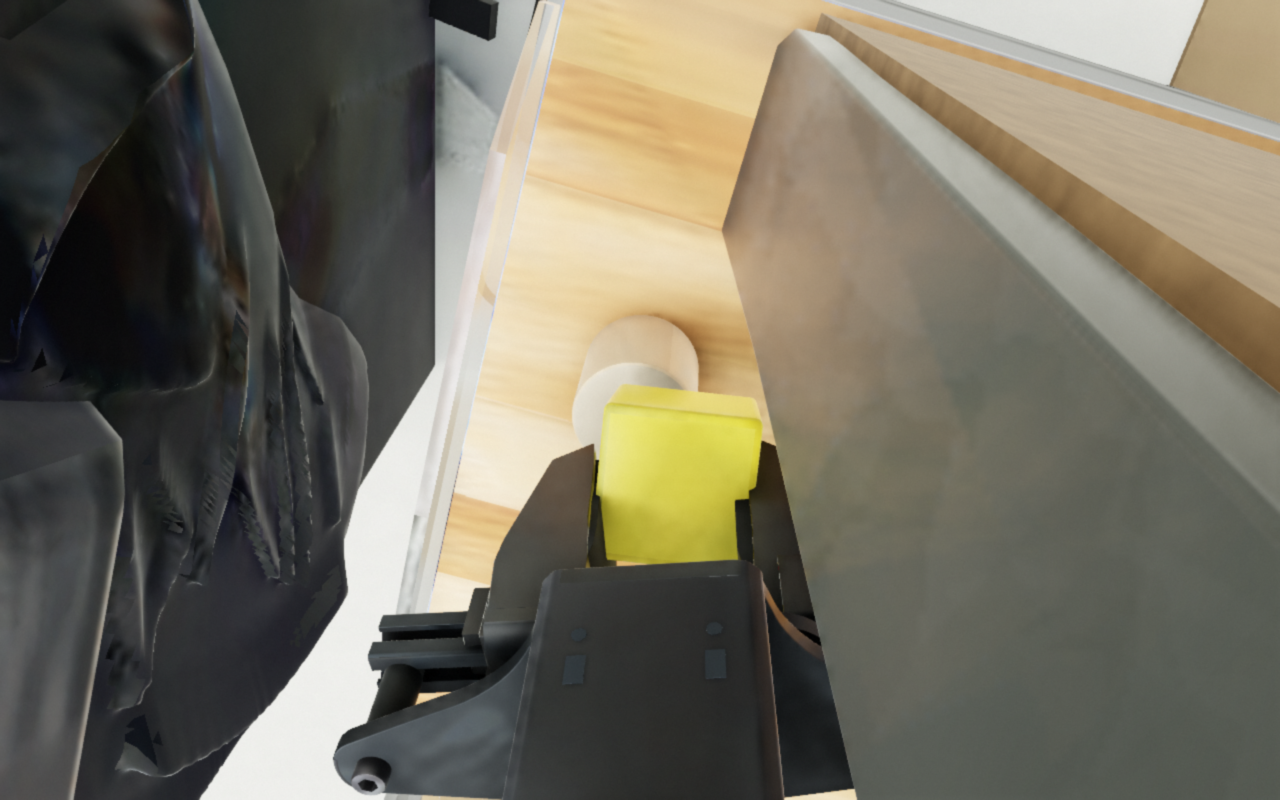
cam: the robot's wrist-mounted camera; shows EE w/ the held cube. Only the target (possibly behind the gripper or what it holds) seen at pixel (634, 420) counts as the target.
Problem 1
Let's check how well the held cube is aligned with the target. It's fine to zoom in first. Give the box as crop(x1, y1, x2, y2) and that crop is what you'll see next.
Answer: crop(510, 310, 870, 670)
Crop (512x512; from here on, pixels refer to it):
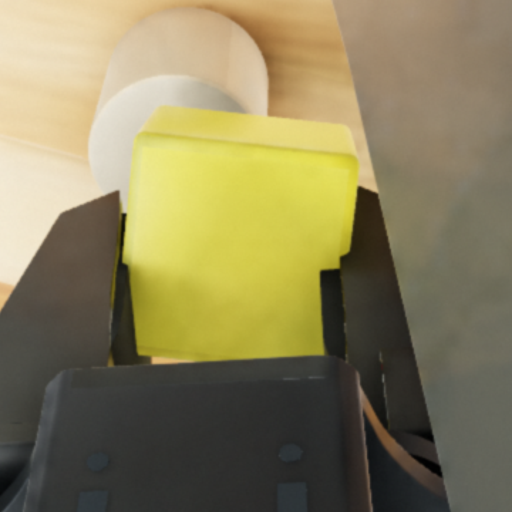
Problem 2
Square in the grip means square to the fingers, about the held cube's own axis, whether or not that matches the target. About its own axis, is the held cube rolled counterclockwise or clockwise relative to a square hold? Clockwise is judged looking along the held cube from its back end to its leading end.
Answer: Clockwise
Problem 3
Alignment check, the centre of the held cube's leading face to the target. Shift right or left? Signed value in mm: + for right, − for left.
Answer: -11.0
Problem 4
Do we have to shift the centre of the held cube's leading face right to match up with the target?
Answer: No
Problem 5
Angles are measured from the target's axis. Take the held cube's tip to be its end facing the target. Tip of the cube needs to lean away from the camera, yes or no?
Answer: No
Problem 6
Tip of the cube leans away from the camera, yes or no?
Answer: Yes
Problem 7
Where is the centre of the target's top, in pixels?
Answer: [176, 157]
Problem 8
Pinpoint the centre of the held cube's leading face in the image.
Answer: [242, 211]
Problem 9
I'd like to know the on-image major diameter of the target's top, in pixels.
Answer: 179 px
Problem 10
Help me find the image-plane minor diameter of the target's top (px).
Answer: 157 px
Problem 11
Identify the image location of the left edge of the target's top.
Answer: [86, 148]
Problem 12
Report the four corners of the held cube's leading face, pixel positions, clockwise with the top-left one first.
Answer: [155, 102], [351, 124], [328, 318], [136, 295]
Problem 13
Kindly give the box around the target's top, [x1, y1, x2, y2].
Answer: [87, 75, 266, 234]
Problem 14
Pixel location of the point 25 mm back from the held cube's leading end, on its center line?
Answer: [235, 252]
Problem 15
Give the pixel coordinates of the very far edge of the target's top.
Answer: [169, 234]
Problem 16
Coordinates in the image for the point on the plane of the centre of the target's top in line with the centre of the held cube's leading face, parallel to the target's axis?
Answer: [244, 162]
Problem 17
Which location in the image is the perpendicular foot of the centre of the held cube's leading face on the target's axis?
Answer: [169, 206]
